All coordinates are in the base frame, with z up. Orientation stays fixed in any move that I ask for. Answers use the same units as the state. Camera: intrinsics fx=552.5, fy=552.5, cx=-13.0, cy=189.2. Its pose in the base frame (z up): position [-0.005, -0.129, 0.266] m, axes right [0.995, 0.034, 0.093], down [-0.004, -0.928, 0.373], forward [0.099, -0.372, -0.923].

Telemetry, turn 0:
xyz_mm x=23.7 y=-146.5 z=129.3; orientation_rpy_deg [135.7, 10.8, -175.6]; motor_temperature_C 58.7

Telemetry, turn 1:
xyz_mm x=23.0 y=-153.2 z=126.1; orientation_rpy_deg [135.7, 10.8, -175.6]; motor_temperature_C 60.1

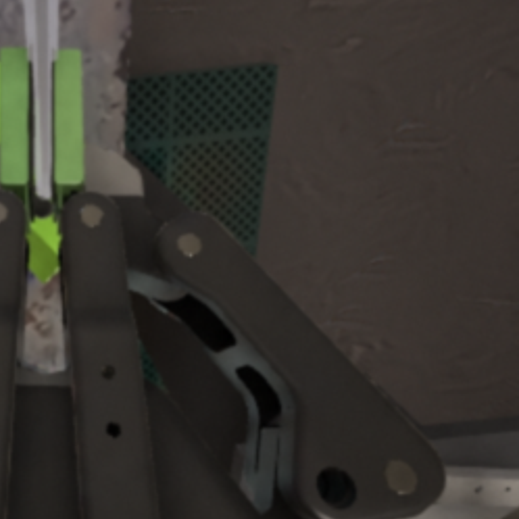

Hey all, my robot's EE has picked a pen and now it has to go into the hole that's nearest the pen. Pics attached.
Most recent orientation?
[135.7, 10.8, -175.6]
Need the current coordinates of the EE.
x=23.0 y=-153.2 z=126.1
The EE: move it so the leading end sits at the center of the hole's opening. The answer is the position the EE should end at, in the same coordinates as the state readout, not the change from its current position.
x=20.2 y=-157.3 z=130.5
